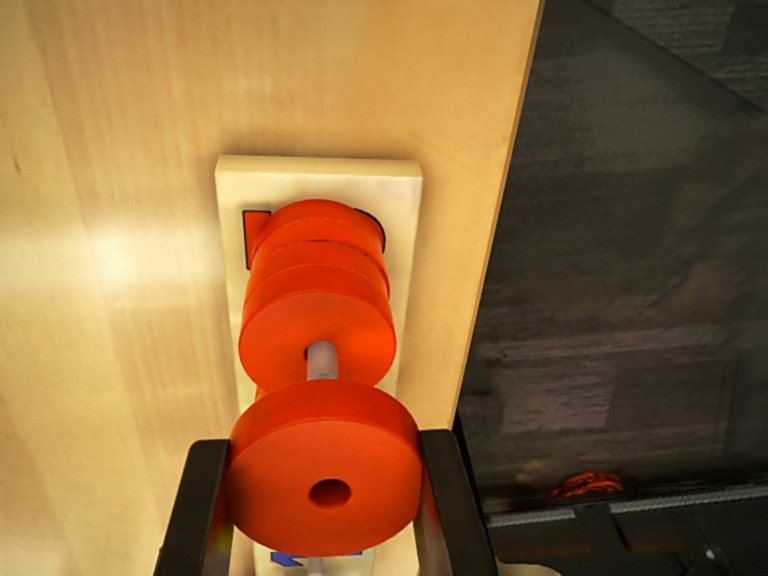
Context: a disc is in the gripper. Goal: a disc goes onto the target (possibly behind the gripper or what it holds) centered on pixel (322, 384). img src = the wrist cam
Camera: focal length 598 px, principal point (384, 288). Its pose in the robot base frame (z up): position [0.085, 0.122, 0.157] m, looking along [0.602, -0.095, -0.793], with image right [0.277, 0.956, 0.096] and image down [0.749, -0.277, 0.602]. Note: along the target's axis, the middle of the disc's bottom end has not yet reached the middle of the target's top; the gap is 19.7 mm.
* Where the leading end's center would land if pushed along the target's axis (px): (324, 377)
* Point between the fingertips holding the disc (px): (326, 463)

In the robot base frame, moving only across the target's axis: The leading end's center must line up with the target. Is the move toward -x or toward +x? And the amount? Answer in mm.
1.9 mm +x
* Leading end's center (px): (325, 451)

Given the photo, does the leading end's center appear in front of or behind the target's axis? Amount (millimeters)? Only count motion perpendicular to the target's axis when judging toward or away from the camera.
2.1 mm in front

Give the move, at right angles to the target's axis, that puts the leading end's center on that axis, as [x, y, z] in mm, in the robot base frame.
[1.9, -0.9, 0.0]

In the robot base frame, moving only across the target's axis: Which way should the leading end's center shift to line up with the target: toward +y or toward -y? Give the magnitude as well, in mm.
0.9 mm -y
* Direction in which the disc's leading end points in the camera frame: [-0.09, -0.52, 0.85]

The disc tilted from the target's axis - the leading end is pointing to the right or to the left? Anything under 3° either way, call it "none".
none
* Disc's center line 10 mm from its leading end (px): (326, 493)

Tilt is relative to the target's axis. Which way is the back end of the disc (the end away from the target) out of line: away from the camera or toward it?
Toward it

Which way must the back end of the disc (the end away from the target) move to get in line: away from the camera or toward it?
Away from the camera

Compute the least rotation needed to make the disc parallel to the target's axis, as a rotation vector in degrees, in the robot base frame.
[1, 6, 0]
